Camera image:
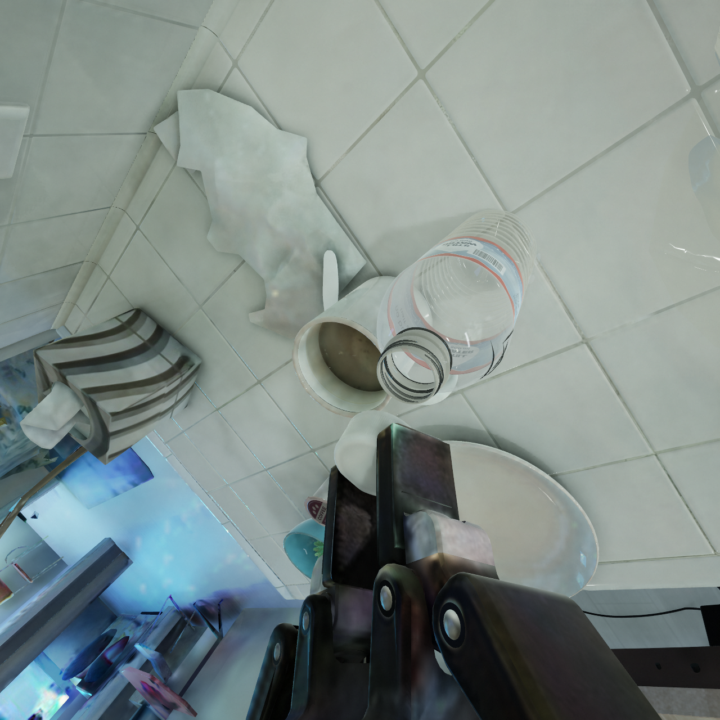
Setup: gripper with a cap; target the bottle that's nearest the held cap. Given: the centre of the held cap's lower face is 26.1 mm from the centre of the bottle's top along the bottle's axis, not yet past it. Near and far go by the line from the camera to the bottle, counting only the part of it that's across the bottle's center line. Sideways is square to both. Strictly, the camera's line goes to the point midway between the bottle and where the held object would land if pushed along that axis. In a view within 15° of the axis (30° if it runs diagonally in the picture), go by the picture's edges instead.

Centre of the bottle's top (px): (405,378)
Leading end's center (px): (383,441)
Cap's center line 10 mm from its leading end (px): (372,462)
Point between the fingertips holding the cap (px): (385,454)
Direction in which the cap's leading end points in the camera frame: [0.39, -0.51, 0.77]
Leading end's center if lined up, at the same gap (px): (378,418)
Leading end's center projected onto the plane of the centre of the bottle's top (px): (409,398)
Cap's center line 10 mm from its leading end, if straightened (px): (371,461)
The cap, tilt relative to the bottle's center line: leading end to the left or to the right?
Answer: Left
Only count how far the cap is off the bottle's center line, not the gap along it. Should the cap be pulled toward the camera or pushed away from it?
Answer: pulled
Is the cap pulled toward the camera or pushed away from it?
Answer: pushed
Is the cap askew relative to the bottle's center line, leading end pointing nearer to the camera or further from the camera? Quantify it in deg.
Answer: Nearer, 1°
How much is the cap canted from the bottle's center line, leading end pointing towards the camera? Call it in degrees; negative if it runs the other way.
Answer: +1
